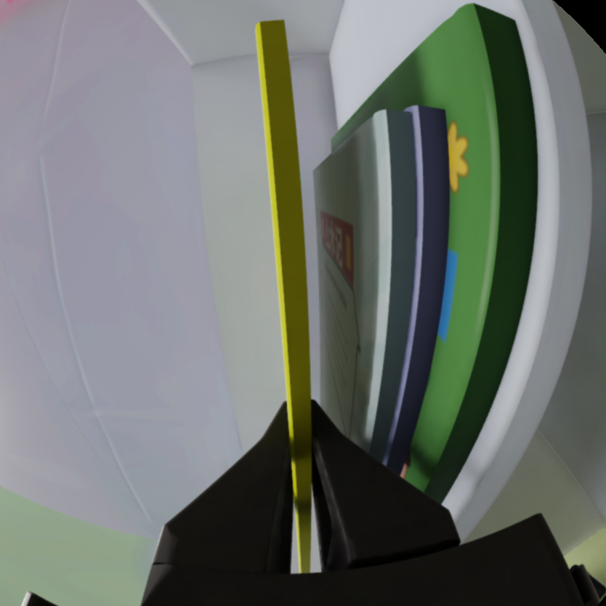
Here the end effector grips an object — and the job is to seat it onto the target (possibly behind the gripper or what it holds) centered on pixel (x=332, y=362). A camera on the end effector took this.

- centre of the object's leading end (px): [300, 344]
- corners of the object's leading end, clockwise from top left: [284, 19], [309, 577], [301, 409], [284, 149]
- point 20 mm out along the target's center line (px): [291, 364]
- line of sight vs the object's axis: 89°
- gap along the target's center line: 15 mm
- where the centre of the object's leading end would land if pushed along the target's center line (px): [329, 342]
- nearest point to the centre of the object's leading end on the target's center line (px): [301, 363]
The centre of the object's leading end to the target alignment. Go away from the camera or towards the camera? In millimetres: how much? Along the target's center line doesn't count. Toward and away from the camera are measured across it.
Hard to tell from this view: somewhere between 22 mm towards and 4 mm towards. A closer look or another angle would help.
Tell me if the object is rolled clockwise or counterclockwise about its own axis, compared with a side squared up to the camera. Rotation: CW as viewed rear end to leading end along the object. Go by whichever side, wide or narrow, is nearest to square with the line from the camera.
clockwise
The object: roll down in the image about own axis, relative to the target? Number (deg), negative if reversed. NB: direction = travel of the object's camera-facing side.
-1
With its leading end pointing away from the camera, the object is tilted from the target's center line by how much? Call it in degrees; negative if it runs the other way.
1
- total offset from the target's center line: 13 mm
